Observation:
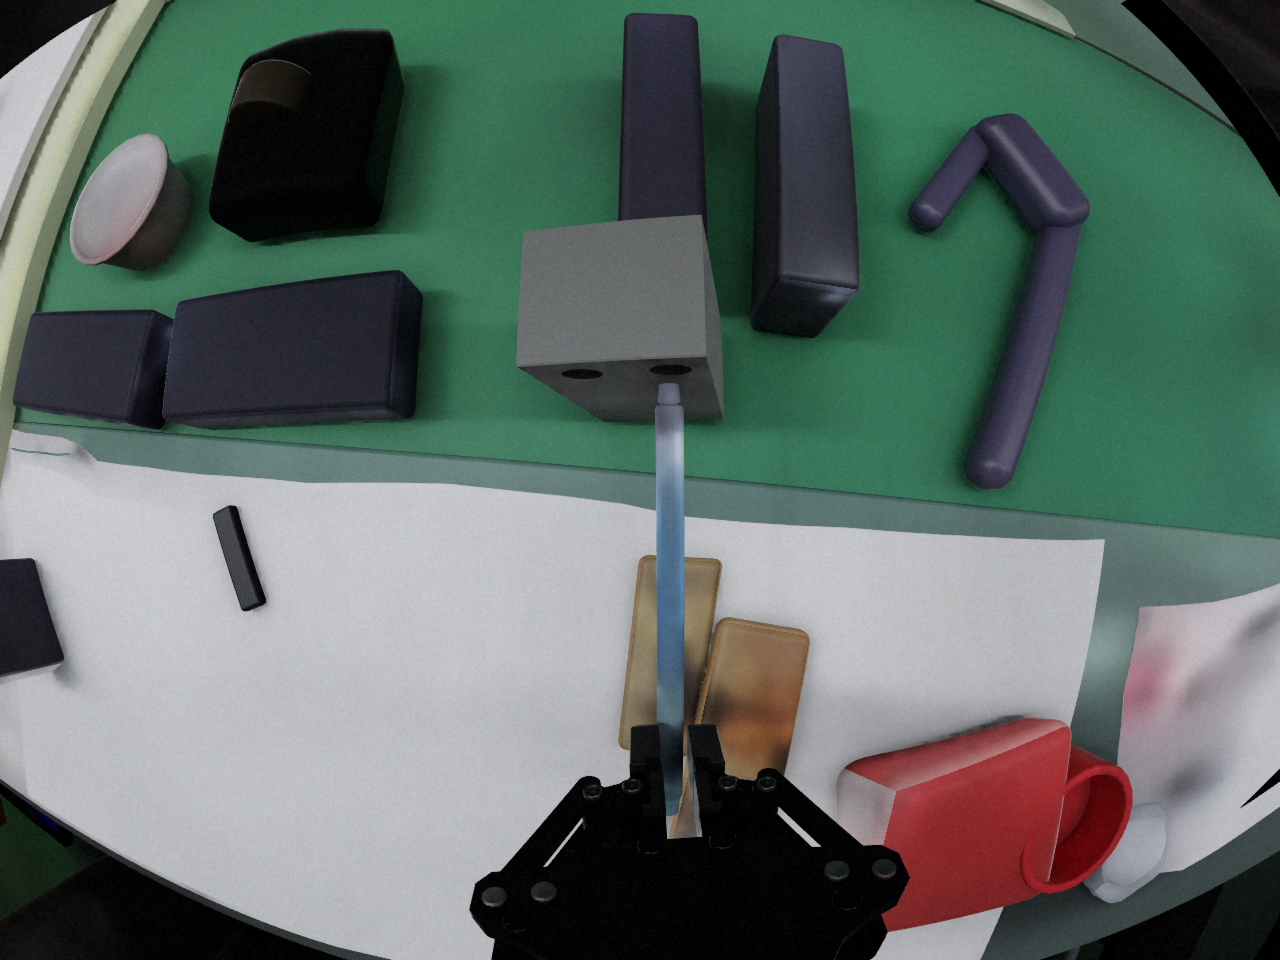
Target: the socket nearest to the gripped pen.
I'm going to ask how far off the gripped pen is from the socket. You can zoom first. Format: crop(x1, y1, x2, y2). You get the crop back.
crop(580, 310, 750, 480)
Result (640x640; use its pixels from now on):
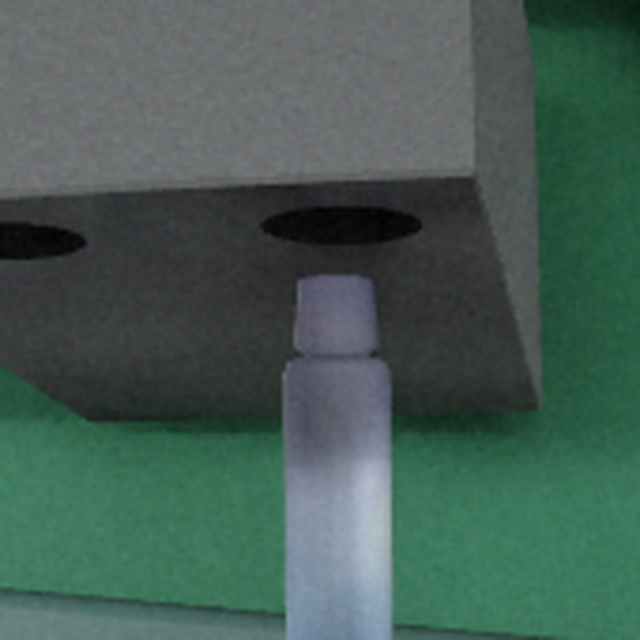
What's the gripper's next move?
Swing the gripped pen's tail end 3.4 degrees toward the camera, pivoting on its leading end. Then slide it straight in.
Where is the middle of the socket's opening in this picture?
(341, 226)
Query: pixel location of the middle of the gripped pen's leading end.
(335, 281)
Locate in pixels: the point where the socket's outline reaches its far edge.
(341, 245)
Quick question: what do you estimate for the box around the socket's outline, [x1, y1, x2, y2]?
[260, 206, 421, 245]
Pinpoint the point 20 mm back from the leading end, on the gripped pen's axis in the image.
(338, 543)
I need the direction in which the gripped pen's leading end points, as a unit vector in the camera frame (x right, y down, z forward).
[-0.01, -1.00, 0.00]
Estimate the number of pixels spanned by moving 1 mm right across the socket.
13.1
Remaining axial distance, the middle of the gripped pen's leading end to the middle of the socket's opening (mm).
4 mm
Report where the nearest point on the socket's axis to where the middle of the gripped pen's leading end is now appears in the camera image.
(342, 281)
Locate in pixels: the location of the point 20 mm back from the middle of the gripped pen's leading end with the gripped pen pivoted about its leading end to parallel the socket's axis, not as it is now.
(337, 542)
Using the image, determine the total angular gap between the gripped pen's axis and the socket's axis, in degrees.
3.4 degrees
